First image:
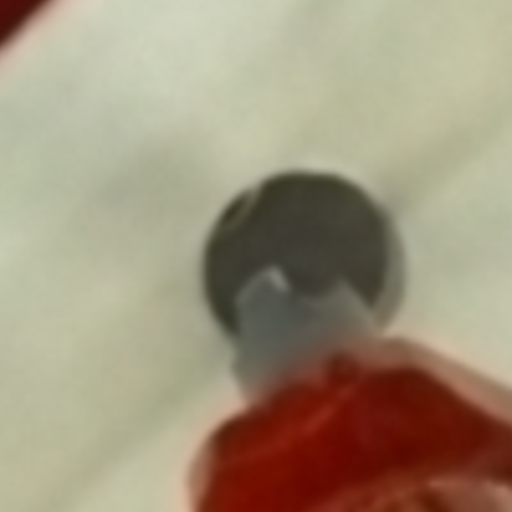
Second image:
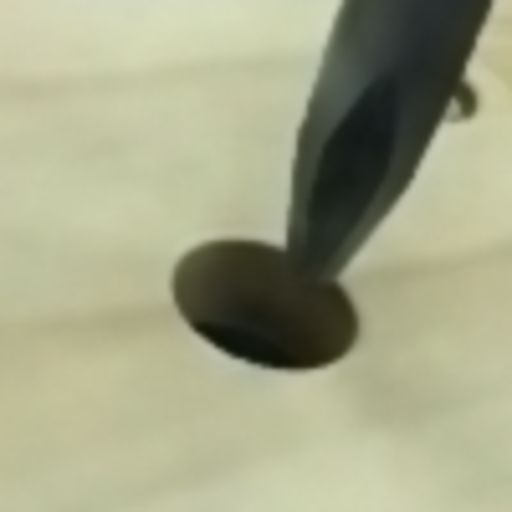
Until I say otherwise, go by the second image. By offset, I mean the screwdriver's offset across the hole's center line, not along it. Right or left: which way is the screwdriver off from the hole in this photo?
It's off to the right.
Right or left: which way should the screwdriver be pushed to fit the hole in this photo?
It should be pushed to the left.
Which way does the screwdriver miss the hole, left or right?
right
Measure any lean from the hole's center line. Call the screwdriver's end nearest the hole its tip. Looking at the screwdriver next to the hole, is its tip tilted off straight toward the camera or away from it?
Its tip is tilted off toward the camera.
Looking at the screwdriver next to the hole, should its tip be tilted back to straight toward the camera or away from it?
Its tip should be tilted back away from the camera.
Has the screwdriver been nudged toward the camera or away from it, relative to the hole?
Away from it
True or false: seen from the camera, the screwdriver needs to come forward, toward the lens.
True
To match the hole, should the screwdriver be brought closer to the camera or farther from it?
Closer
